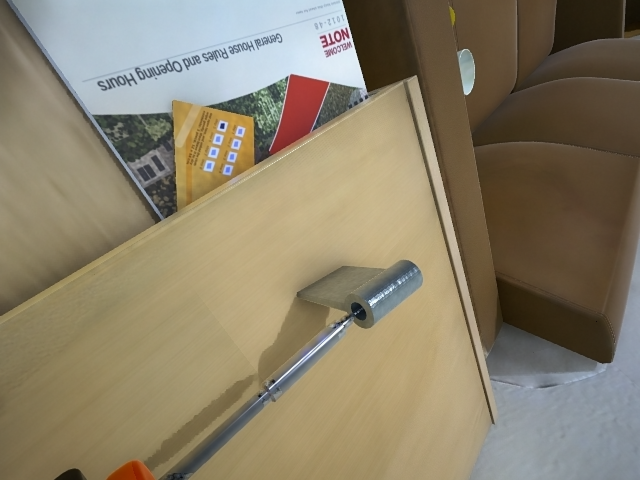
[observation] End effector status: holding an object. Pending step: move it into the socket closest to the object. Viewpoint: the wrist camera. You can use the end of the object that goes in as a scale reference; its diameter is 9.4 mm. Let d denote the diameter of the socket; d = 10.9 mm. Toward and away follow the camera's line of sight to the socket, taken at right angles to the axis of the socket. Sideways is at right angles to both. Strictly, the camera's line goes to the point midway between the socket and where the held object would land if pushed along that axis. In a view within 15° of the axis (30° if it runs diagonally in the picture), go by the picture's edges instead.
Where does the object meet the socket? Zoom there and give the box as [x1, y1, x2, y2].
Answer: [310, 280, 410, 380]
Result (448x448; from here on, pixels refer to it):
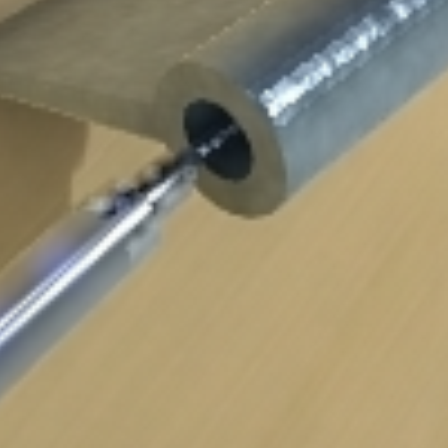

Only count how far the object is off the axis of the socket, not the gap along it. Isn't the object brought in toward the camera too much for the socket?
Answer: Yes

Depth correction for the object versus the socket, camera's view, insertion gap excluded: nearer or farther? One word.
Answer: farther

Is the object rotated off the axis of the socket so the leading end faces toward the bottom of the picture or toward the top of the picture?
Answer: Up

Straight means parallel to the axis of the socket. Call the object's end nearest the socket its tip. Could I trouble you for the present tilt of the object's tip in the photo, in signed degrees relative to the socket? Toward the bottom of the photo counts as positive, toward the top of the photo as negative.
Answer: -5.1°

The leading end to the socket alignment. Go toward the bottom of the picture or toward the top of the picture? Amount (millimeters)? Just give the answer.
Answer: 0.3 mm down
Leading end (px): x=198, y=151
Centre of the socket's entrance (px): x=217, y=140
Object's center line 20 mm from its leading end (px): x=83, y=257
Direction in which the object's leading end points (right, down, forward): [0.69, -0.44, 0.57]
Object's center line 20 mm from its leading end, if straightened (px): x=76, y=241
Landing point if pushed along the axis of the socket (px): x=225, y=131
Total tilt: 5.9 deg
